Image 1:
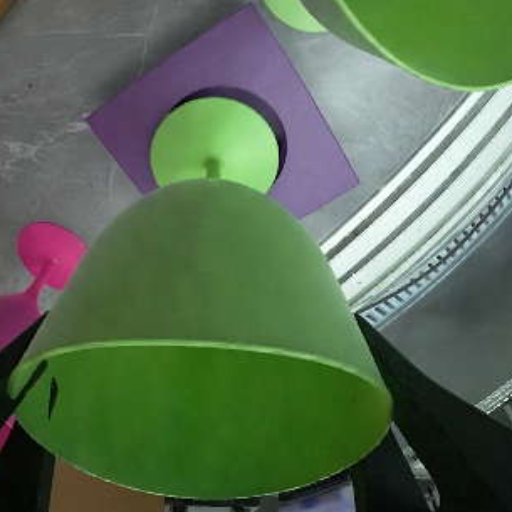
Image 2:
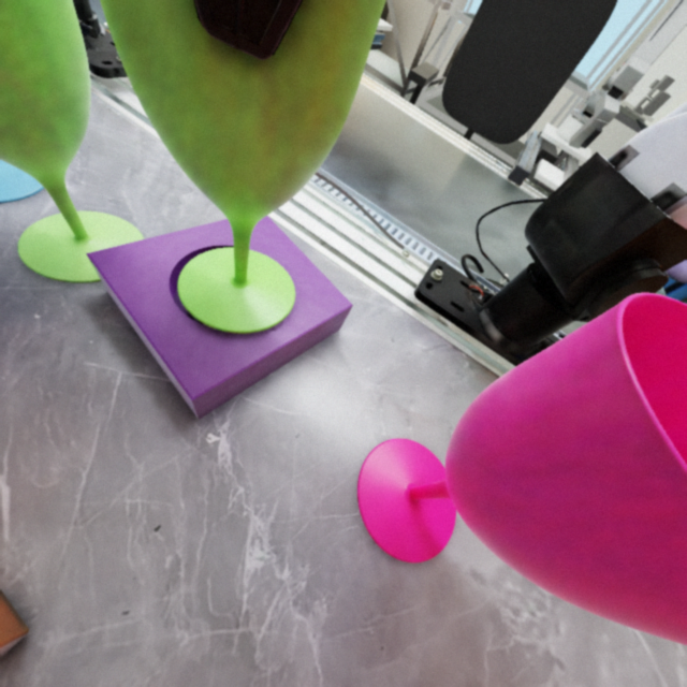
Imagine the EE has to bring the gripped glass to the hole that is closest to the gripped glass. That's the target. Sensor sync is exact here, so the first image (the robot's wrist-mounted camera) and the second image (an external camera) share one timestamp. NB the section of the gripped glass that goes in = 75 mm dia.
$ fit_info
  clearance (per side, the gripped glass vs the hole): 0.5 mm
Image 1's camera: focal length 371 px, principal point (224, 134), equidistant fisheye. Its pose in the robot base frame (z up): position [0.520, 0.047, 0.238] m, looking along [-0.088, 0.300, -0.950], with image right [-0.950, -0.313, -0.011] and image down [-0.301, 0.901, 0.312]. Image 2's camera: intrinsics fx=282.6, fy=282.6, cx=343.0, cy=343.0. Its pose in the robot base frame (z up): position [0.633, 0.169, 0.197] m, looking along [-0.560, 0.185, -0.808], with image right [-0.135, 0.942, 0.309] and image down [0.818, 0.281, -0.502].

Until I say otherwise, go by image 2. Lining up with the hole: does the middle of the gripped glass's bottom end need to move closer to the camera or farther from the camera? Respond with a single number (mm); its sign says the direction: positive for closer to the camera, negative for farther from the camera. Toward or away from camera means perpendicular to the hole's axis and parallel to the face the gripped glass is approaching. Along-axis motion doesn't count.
-4.6

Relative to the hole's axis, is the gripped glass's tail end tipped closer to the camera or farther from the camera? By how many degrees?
Farther, 0.8°
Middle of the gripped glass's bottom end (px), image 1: (214, 159)
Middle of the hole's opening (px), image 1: (222, 150)
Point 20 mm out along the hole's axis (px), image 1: (221, 163)
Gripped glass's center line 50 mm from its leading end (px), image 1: (211, 201)
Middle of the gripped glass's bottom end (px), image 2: (240, 287)
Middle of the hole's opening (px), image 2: (232, 284)
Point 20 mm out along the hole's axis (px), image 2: (232, 263)
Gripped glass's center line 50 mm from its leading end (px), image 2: (242, 226)
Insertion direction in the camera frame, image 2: [-0.31, 0.50, 0.81]
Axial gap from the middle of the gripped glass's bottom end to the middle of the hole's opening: 2.2 mm
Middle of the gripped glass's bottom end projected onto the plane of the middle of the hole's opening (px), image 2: (240, 290)
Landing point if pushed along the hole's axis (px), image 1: (214, 158)
